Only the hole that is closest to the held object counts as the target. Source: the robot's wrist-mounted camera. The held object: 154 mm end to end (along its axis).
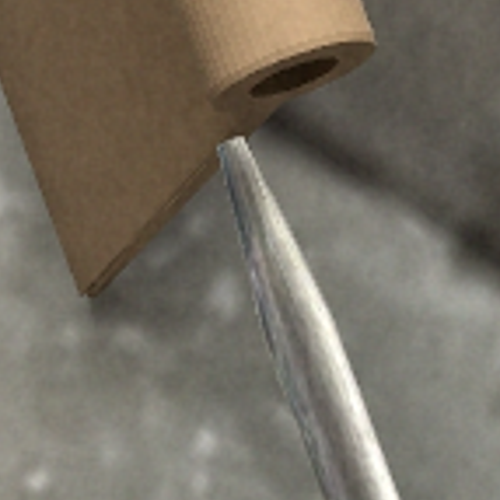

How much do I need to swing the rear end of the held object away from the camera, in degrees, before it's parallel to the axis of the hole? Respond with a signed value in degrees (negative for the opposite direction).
0

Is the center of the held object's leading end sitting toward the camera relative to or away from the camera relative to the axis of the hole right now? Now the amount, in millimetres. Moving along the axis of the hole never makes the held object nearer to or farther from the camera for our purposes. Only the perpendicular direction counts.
away, 8.3 mm

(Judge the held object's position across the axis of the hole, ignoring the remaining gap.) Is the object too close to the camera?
No.

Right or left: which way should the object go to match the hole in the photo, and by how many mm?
Right, 5.7 mm

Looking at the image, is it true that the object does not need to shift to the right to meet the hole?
No
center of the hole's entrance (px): (294, 77)
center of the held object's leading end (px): (230, 142)
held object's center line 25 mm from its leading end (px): (351, 471)
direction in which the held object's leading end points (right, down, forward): [-0.35, -0.94, 0.00]
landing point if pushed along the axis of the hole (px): (226, 131)
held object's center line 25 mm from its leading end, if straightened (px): (353, 470)
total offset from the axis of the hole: 10.1 mm
